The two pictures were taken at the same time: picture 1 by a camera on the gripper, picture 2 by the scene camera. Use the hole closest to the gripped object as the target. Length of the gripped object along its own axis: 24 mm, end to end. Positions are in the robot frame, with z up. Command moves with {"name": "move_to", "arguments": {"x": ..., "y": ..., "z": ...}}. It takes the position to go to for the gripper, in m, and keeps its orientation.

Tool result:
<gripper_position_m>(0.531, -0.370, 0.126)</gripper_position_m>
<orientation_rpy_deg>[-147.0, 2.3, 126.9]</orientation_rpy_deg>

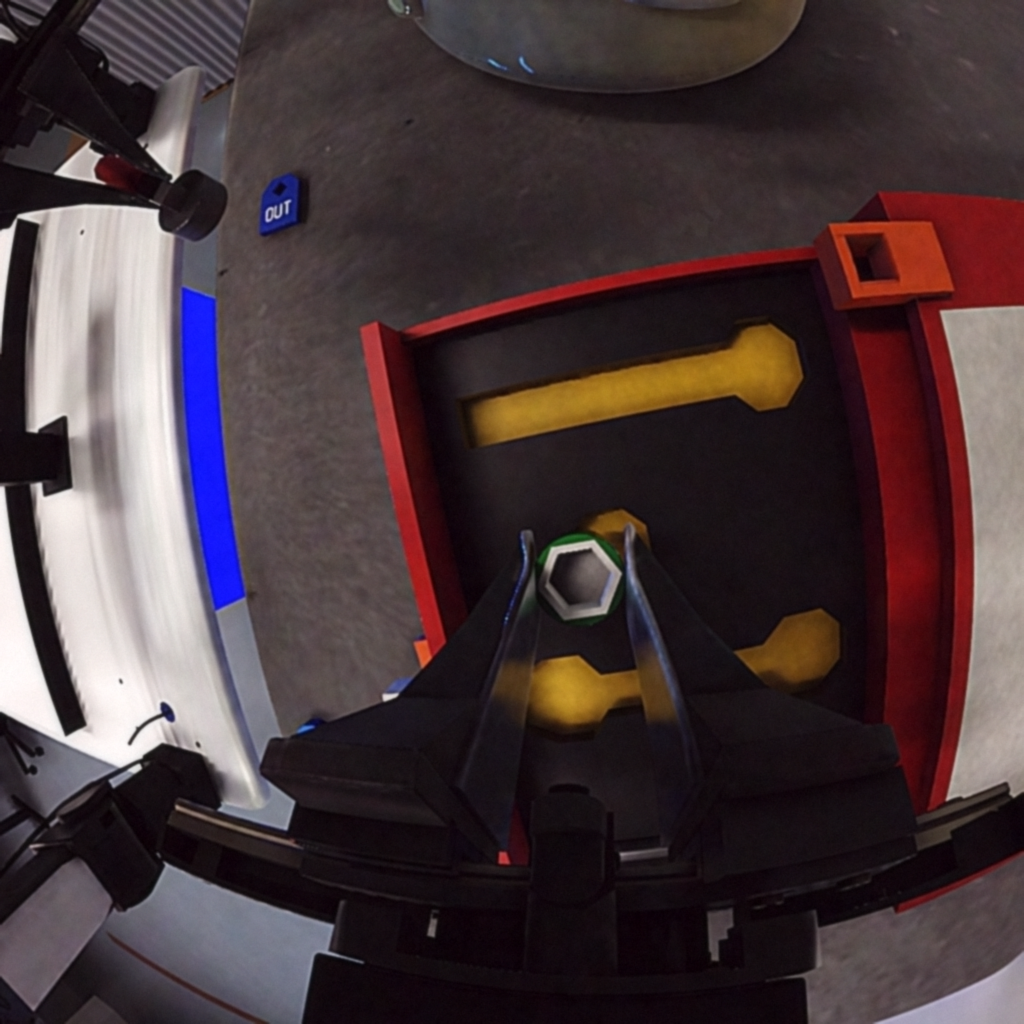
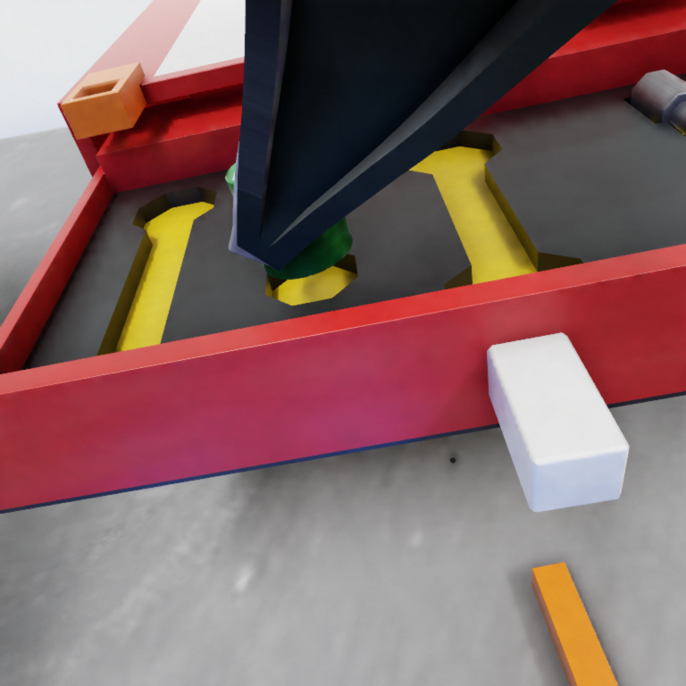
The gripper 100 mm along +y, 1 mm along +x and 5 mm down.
{"name": "move_to", "arguments": {"x": 0.532, "y": -0.270, "z": 0.121}}
